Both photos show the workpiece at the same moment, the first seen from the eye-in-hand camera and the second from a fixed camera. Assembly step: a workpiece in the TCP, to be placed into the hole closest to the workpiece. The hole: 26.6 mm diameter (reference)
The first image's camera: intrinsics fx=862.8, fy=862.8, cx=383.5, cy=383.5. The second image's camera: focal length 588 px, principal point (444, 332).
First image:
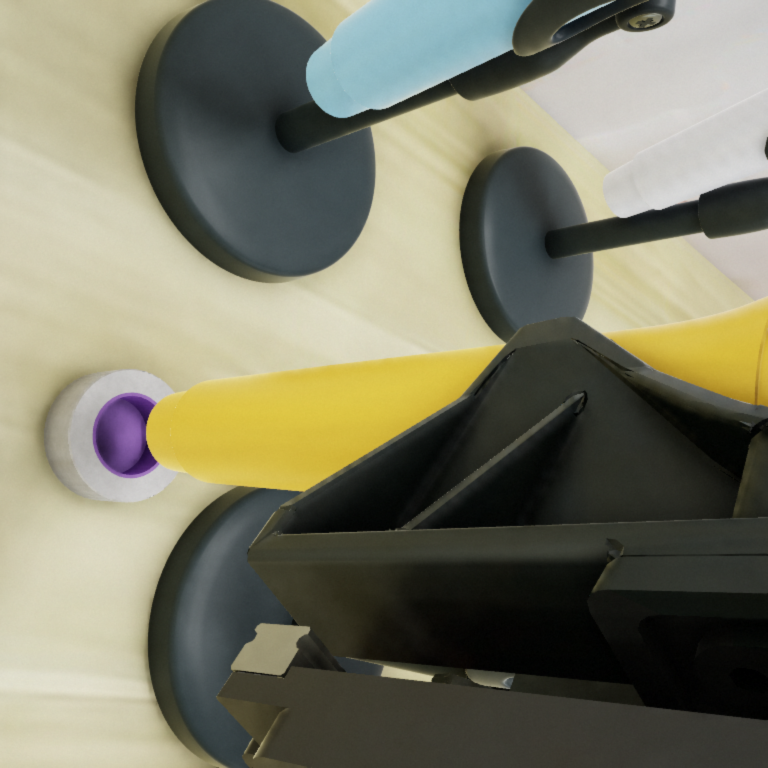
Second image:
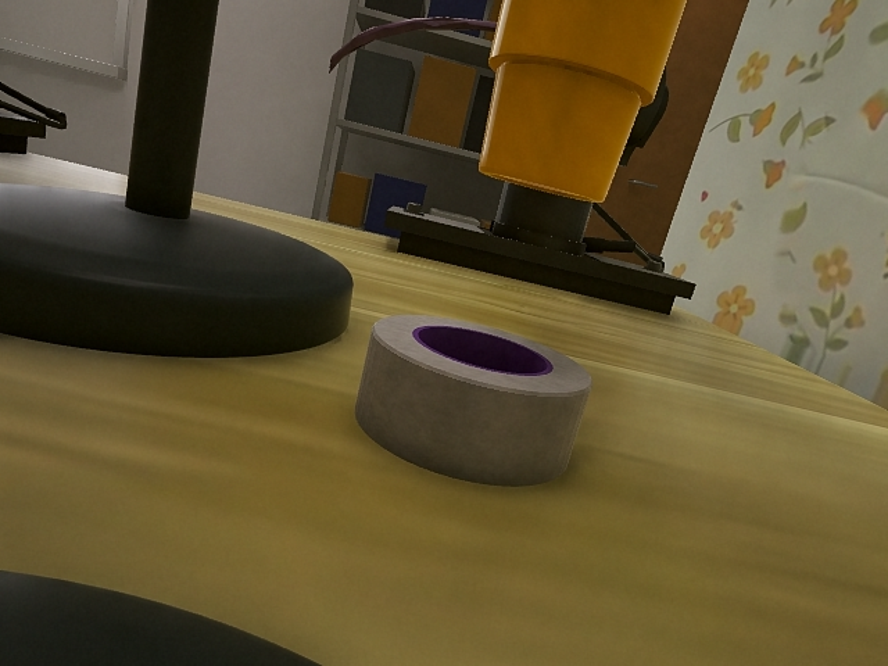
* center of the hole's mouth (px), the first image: (132, 435)
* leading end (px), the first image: (180, 431)
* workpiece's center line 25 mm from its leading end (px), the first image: (227, 431)
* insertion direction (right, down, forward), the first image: [-0.72, 0.06, 0.69]
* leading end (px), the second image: (539, 187)
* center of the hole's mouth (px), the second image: (482, 348)
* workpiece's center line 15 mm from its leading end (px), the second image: (562, 105)
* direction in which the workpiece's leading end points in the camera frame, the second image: [-0.24, 0.94, 0.22]
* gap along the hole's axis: 0.0329 m
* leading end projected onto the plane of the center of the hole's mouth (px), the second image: (496, 351)
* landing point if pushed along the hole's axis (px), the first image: (125, 433)

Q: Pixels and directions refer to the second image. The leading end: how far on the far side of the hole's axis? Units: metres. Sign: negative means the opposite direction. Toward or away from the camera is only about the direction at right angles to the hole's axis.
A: 0.0006

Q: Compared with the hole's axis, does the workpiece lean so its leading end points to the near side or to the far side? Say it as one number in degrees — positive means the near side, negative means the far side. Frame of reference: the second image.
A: 1

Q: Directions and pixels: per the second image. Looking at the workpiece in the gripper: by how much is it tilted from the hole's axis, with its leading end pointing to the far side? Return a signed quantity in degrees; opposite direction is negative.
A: -1

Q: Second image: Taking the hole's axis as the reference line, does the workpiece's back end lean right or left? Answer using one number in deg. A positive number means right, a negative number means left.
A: 1

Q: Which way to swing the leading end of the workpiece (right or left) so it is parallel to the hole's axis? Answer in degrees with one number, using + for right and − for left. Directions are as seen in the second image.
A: 1
